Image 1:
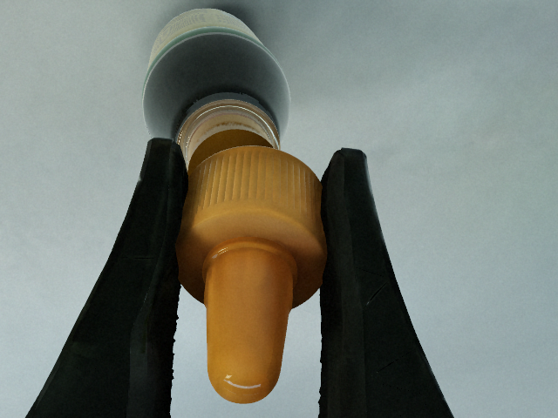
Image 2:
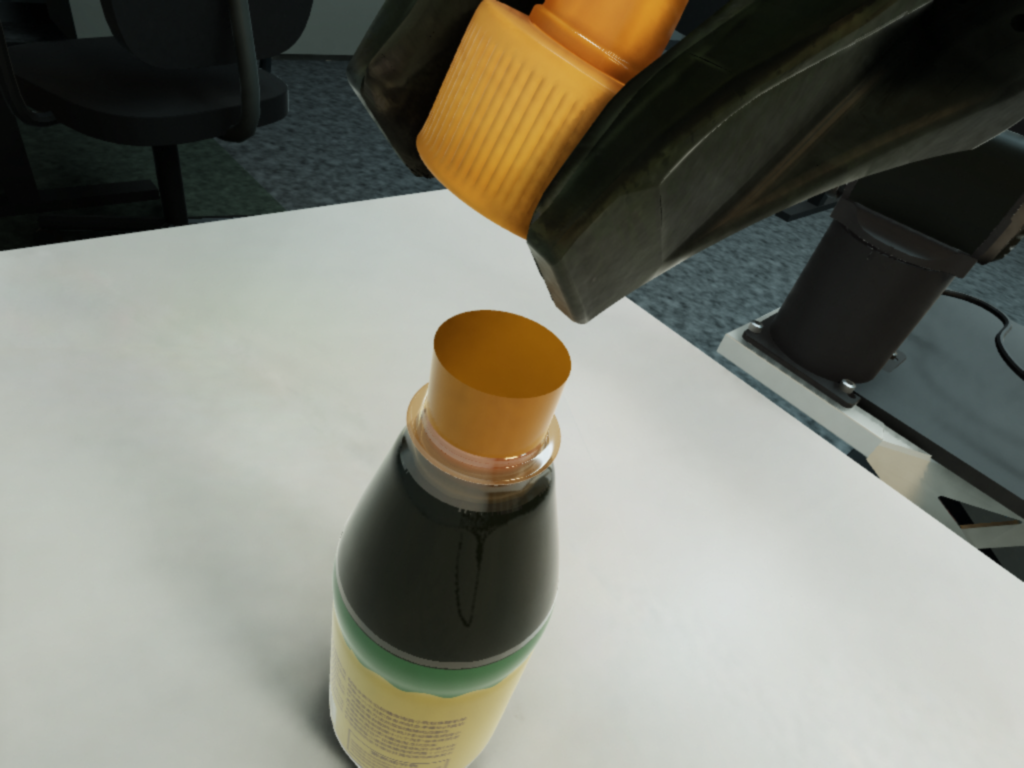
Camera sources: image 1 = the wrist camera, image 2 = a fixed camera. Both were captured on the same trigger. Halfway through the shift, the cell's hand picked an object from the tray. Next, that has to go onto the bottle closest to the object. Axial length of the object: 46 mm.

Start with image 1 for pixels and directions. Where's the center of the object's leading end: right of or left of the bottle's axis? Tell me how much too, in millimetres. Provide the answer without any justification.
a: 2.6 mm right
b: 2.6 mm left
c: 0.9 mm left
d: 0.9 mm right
a

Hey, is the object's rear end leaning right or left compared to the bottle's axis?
left

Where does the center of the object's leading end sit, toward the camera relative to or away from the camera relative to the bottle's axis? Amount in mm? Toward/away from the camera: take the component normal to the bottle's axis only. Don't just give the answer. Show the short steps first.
Image 1: leading end at [254, 204], bottle at [235, 174]
Image 2: leading end at [514, 193], bottle at [503, 350]
Let g be the gap along the axis, d the offset away from image 1's camera, and s the offset to the right in image 1
s ≈ 2.6 mm
In image 1 it looks 7.3 mm out along the axis: 0.38 g + 0.92 d - 0.02 s = 7.3
In image 2 it looks 22.3 mm out along the axis: 0.8 g + 0.55 d + 0.22 s = 22.3
Solving: g = 30.3 mm, d = -4.5 mm
So: toward, 4.5 mm

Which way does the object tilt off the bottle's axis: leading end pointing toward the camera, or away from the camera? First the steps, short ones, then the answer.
Leading end at [254, 204]
30 mm back along its center line: [247, 312]
If it were straight, that would be at [277, 279]
The difference has a component of 28.1 px away from the camera
At about 4.79 px/mm, that's 28.1 / 4.79 = 5.9 mm
Its rear end leans asin(5.9 / 30) = 11° that way, so its leading end points toward the camera
So: toward
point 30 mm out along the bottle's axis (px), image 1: [248, 225]
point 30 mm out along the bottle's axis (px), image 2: [543, 193]
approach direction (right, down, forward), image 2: [-0.21, 0.74, 0.63]
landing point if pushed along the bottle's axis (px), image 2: [478, 355]
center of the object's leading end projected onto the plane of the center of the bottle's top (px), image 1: [240, 156]

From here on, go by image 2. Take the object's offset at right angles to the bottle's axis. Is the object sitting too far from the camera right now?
No

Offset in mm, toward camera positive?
3.2 mm
